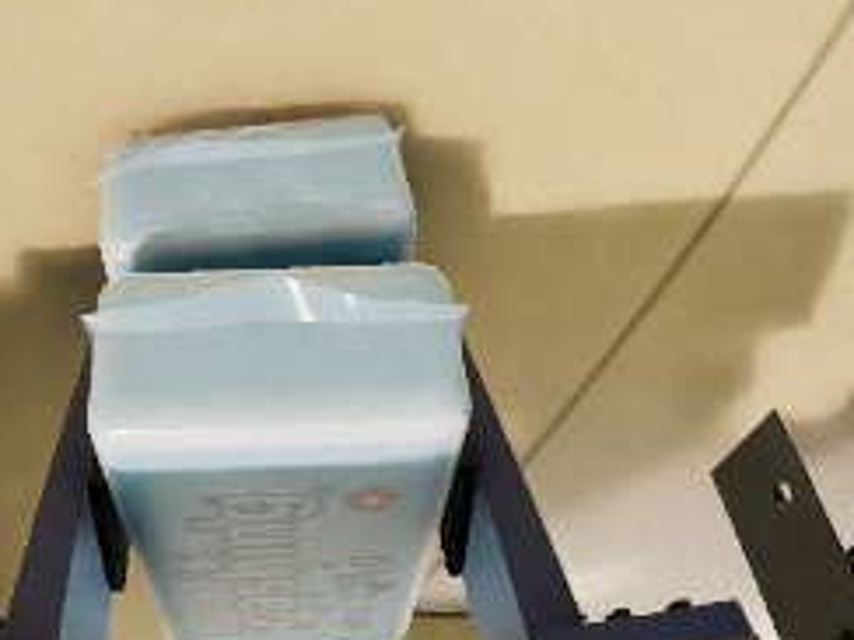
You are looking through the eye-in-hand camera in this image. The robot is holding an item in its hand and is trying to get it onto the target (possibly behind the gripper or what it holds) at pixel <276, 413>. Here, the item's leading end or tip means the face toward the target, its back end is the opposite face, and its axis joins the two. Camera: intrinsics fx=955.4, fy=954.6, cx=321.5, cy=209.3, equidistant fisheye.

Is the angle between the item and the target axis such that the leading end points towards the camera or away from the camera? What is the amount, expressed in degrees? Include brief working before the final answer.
If it were straight, the item would be seen about 55° from end-on
It's seen about 59° from end-on
Its back end leans 59 - 55 = 4° away from the camera, so its leading end points towards the camera
So: Towards, 4°
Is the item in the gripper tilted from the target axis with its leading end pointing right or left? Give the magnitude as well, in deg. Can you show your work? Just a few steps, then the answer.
Leading end at (278, 429)
20 mm back along its center line: (283, 527)
If it were straight, that would be at (291, 523)
The difference has a component of 8.4 px left
At about 5.84 px/mm, that's 8.4 / 5.84 = 1.4 mm
Its back end leans asin(1.4 / 20) = 4° that way, so its leading end points right
So: Right, 4°
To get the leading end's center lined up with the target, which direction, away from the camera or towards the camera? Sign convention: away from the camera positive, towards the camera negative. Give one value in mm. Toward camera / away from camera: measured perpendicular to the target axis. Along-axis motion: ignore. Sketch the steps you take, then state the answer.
Leading end at (278, 429), target at (276, 413)
Gap along the axis ≈ 5.8 mm
Pushed straight on, it lands at (274, 404)
Its miss has a component of 9.5 px towards the camera
Scale that way ≈ 3.09 px/mm
Offset = 9.5 / 3.09 = 3.1 mm
So: 3.1
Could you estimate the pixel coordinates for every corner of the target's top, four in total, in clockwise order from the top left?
(105, 252), (412, 218), (391, 516), (183, 541)
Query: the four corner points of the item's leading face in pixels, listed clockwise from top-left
(106, 267), (439, 255), (389, 528), (174, 537)
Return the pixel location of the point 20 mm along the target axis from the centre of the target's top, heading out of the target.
(288, 503)
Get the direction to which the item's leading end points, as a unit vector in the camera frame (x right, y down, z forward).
[-0.07, -0.72, 0.69]
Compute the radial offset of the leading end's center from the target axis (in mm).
3.1 mm
